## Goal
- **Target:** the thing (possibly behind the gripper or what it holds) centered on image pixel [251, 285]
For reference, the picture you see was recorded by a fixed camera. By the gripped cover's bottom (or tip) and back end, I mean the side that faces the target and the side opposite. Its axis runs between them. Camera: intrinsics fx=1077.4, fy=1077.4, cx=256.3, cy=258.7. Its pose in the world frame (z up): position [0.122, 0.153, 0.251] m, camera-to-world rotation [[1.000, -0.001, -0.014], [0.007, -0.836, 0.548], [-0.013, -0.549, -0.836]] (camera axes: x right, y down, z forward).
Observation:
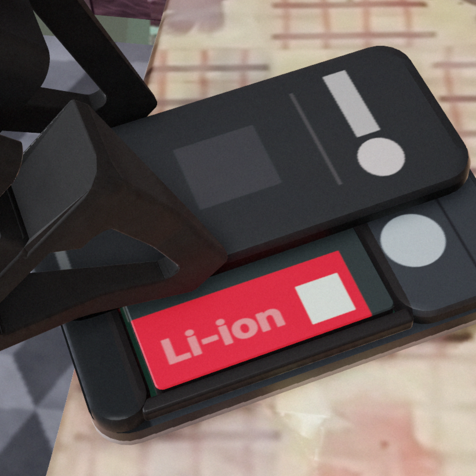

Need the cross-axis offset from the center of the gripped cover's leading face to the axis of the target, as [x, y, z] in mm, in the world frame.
[3.7, -32.5, 0.0]

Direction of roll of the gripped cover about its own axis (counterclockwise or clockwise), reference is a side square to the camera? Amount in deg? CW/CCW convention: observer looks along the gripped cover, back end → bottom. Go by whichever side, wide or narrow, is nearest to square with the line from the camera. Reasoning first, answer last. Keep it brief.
Across its bottom, its midline runs from (24, 249) to (437, 113)
Square to the camera, that would run from (17, 191) to (459, 165)
So it's rolled about 18° counterclockwise
Answer: 18° counterclockwise

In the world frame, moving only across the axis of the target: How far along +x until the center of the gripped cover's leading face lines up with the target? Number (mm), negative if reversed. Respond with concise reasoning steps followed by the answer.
Move right ≈ 2.3 mm, along [1.00, 0.04, 0.00]
Move to the far side ≈ -32.6 mm, along [-0.04, 1.00, 0.00]
x: 2.3 × 1.0 + -32.6 × -0.04 = 3.6 mm
Answer: 3.6

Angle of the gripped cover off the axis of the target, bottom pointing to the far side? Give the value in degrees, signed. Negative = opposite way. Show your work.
If it were straight, the gripped cover would be seen about 38° from end-on
It's seen about 37° from end-on
Its back end leans 38 - 37 = 1° to the near side, so its bottom points to the far side
Answer: 1

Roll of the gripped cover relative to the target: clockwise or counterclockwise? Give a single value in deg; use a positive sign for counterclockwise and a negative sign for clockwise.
0

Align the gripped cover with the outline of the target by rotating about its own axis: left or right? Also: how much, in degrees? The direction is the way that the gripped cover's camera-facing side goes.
0°

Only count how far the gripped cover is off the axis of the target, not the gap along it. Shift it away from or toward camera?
Toward

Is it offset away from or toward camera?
Away

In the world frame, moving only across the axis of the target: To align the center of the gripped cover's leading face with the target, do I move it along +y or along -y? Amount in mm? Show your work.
Move right ≈ 2.3 mm, along [1.00, 0.04, 0.00]
Move to the far side ≈ -32.6 mm, along [-0.04, 1.00, 0.00]
y: 2.3 × 0.04 + -32.6 × 1.0 = -32.5 mm
Answer: 32.5 mm -y

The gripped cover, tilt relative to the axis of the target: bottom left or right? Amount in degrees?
1° right

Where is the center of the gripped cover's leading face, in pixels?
(238, 178)

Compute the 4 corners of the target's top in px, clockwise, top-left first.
(108, 264), (335, 190), (398, 307), (156, 392)

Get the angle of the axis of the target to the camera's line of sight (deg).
32

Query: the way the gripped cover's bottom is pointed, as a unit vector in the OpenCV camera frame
[0.02, 0.54, 0.84]

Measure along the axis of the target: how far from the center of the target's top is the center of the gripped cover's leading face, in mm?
2.6 mm

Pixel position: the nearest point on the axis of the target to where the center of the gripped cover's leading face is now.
(251, 280)

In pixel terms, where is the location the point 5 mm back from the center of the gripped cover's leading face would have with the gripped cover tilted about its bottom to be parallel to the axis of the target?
(238, 167)

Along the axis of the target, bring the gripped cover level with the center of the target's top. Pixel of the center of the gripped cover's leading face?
(238, 184)
